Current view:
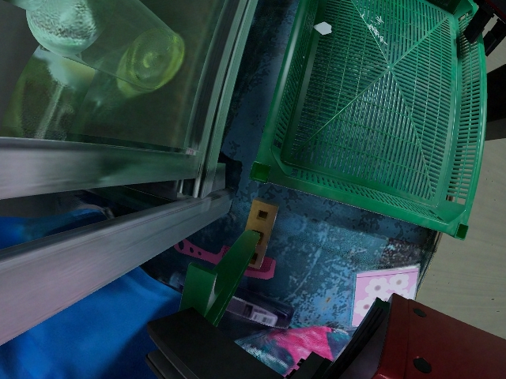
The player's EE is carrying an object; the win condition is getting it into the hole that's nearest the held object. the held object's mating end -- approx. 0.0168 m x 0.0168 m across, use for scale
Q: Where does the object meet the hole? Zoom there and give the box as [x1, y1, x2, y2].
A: [190, 180, 290, 280]
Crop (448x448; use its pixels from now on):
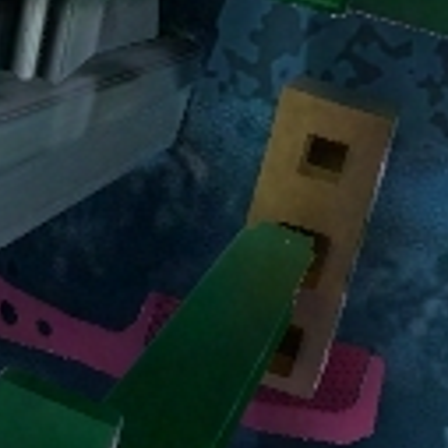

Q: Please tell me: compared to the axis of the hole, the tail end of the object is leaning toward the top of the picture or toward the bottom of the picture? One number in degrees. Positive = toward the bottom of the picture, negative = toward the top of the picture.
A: 1.1

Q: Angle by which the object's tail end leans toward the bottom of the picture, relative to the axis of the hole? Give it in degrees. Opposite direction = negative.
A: 1.1
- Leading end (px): (279, 253)
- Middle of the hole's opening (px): (295, 255)
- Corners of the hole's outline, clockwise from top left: (274, 219), (332, 236), (316, 291), (259, 273)
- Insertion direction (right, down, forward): [0.20, -0.08, 0.98]
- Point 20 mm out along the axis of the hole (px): (282, 276)
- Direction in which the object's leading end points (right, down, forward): [0.18, -0.10, 0.98]

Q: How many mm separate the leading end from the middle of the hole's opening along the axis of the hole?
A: Hard to tell from this far: roughly 0 to 18 mm. A closer look would settle it.
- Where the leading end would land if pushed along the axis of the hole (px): (283, 248)
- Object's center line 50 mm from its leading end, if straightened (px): (237, 311)
